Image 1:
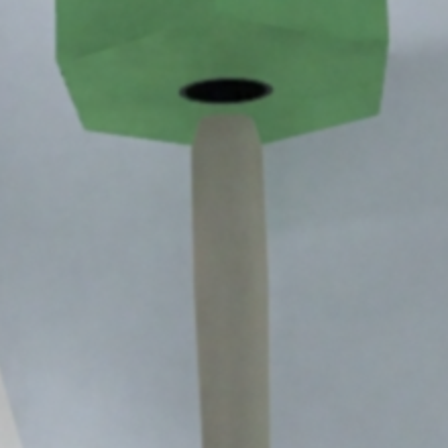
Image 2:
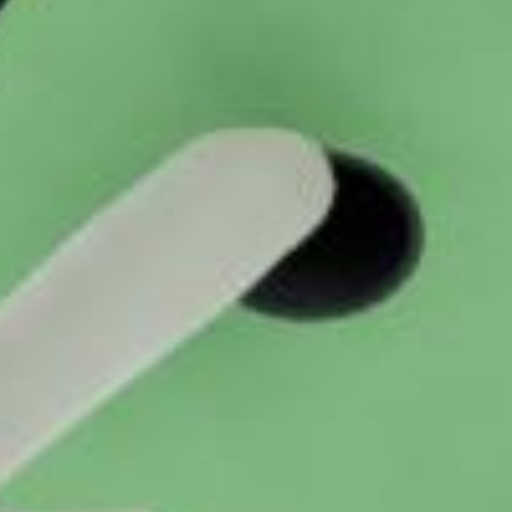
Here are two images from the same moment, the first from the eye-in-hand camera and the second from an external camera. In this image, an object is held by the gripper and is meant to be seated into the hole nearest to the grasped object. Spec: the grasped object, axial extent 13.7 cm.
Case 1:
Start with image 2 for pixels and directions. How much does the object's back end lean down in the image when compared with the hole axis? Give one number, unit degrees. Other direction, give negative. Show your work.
Leading end at (269, 170)
50 mm back along its center line: (72, 339)
If it were straight, that would be at (69, 348)
The difference has a component of 9.4 px up in the image
At about 15.98 px/mm, that's 9.4 / 15.98 = 0.6 mm
Its back end leans asin(0.6 / 50) = 1° that way, so its leading end points down in the image
=> -1
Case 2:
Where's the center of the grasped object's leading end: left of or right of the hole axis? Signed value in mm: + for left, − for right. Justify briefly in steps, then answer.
Leading end at (269, 170), hole at (308, 235)
Gap along the axis ≈ 6.1 mm
Pushed straight in, it lands at (292, 150)
Its miss has a component of 16.3 px left
Scale that way ≈ 15.0 px/mm
Offset = 16.3 / 15.0 = 1.1 mm
=> 1.1
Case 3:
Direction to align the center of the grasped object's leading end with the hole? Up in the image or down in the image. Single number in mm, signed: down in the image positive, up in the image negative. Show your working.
Leading end at (269, 170), hole at (308, 235)
Gap along the axis ≈ 6.1 mm
Pushed straight in, it lands at (292, 150)
Its miss has a component of 83.9 px up in the image
Scale that way ≈ 15.03 px/mm
Offset = 83.9 / 15.03 = 5.6 mm
=> 5.6
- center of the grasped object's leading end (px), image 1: (225, 114)
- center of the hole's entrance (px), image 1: (225, 91)
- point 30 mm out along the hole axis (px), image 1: (230, 268)
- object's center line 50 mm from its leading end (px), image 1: (235, 422)
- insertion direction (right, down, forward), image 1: [-0.02, -0.99, 0.15]
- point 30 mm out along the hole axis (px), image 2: (193, 340)
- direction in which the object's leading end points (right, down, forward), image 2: [0.23, -0.20, 0.95]
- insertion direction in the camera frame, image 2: [0.23, -0.21, 0.95]
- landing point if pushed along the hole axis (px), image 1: (224, 77)
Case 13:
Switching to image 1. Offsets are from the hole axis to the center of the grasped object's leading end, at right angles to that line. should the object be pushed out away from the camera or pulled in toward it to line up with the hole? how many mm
pushed out away from the camera, 5.7 mm
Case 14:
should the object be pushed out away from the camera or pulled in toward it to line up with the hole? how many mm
pushed out away from the camera, 5.7 mm
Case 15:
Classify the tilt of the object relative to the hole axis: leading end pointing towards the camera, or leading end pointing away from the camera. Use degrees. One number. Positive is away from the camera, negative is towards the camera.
1
